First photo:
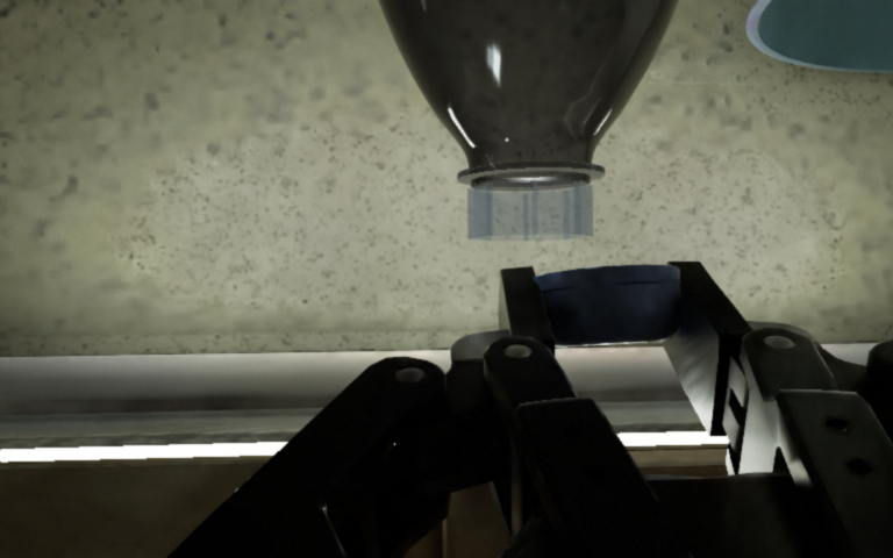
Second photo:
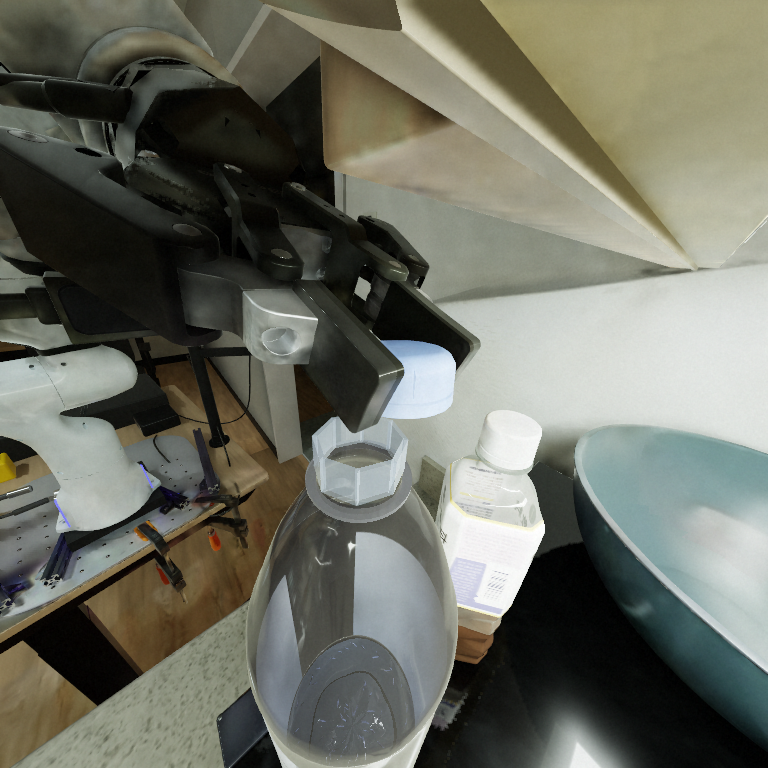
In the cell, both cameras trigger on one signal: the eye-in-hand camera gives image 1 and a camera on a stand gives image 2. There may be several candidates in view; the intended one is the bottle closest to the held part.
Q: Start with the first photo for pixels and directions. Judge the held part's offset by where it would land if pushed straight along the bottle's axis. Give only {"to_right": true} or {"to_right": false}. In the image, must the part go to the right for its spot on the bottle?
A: {"to_right": false}

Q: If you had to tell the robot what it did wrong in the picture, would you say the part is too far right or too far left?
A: I'd say it's too far right.

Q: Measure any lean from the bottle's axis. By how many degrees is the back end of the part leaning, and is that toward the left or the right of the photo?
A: 4°, toward the right.

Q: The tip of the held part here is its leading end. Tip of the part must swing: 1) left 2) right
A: 2

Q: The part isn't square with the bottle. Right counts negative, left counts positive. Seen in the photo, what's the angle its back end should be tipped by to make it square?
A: 4°

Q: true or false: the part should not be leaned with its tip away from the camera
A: true
